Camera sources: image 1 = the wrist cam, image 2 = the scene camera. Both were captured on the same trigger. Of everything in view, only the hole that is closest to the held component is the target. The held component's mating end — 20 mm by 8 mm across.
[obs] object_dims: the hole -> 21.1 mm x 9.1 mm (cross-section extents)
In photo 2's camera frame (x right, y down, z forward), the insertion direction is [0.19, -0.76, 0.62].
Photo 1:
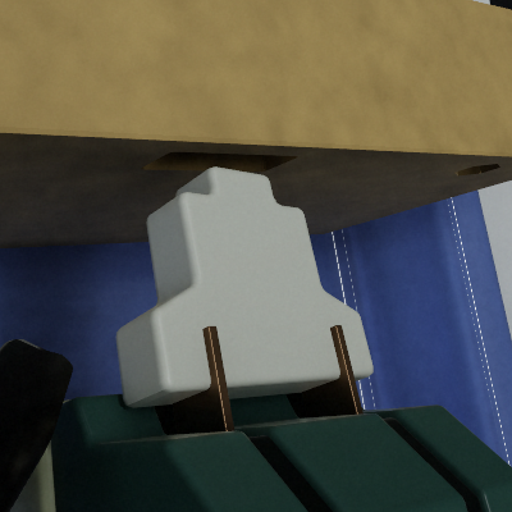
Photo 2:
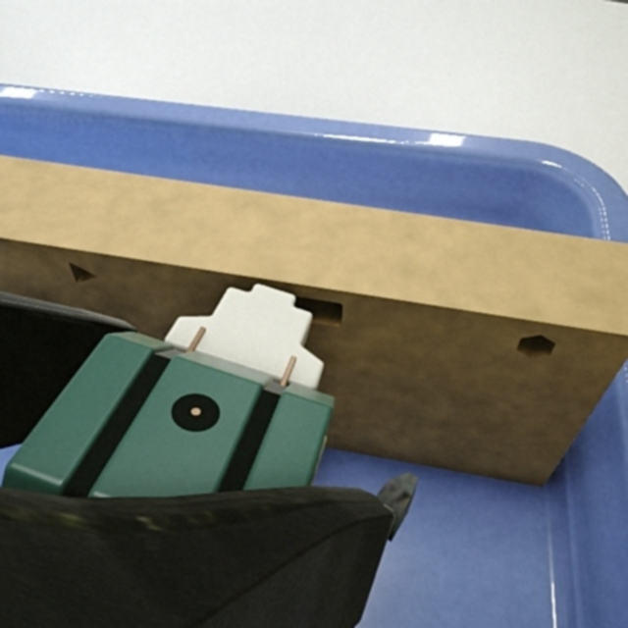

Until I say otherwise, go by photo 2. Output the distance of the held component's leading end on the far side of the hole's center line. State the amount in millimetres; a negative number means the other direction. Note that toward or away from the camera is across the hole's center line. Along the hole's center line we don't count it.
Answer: -5.8
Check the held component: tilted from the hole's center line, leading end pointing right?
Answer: Yes
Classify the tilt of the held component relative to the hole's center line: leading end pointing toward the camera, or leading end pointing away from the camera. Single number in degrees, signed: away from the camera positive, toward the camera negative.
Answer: +11
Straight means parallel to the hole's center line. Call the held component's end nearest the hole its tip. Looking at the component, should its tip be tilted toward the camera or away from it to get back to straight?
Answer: toward
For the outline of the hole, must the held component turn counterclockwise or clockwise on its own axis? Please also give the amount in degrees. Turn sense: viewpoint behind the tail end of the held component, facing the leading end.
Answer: Counterclockwise, 8°
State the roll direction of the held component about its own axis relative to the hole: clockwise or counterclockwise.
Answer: Clockwise
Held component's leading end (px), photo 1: (221, 182)
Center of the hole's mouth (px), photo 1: (221, 162)
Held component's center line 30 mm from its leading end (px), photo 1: (269, 427)
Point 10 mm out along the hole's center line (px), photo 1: (230, 233)
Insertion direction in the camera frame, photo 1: [-0.14, -0.96, 0.24]
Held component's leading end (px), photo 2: (273, 301)
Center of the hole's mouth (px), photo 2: (299, 308)
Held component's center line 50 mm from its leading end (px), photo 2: (190, 471)
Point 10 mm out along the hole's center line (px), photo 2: (290, 341)
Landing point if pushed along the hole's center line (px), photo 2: (278, 287)
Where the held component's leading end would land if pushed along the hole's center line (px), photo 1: (217, 148)
